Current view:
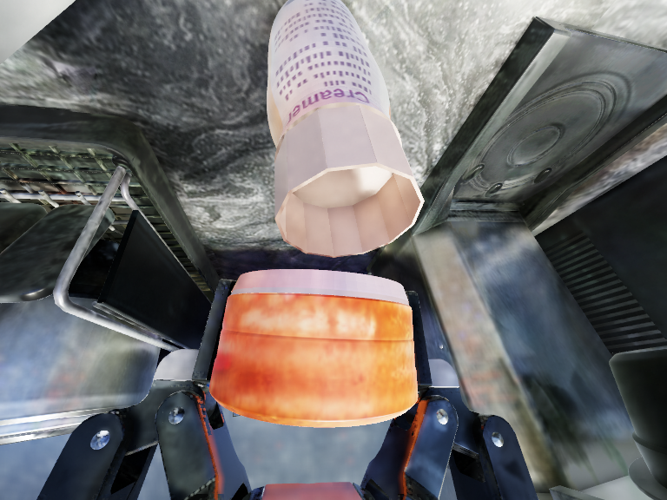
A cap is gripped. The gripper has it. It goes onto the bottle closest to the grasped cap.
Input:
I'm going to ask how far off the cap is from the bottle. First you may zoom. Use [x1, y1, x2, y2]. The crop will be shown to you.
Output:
[170, 20, 540, 390]
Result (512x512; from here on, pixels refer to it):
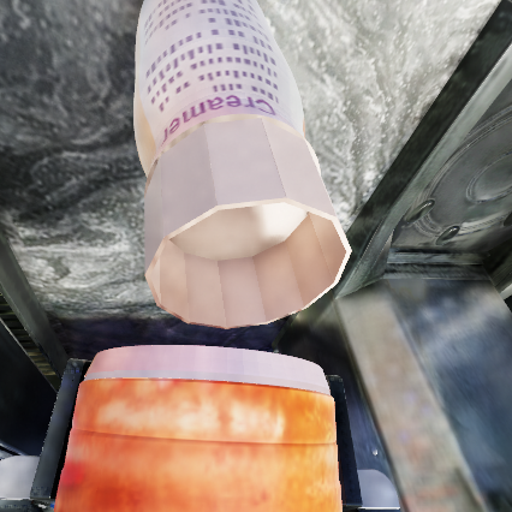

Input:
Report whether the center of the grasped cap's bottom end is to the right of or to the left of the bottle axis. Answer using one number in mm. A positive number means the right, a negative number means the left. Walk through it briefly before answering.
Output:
Leading end at [209, 368], bottle at [248, 279]
Gap along the axis ≈ 25.8 mm
Pushed straight on, it lands at [202, 298]
Its miss has a component of 48.5 px to the left
Scale that way ≈ 3.01 px/mm
Offset = 48.5 / 3.01 = 16.1 mm
=> -16.1

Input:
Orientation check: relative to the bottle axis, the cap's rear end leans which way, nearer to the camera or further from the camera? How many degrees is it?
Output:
Further, 13 deg

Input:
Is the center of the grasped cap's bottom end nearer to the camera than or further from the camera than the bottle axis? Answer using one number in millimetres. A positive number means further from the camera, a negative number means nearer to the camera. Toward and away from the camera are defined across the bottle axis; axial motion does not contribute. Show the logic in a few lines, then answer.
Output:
Leading end at [209, 368], bottle at [248, 279]
Gap along the axis ≈ 25.8 mm
Pushed straight on, it lands at [202, 298]
Its miss has a component of 11.4 px further from the camera
Scale that way ≈ 1.73 px/mm
Offset = 11.4 / 1.73 = 6.6 mm
=> 6.6

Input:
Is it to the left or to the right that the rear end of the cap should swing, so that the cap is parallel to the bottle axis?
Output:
Right

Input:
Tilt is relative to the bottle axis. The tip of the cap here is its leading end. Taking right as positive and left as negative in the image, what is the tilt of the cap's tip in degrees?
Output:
11°

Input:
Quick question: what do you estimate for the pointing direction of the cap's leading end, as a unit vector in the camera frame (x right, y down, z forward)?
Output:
[0.05, -0.96, 0.29]
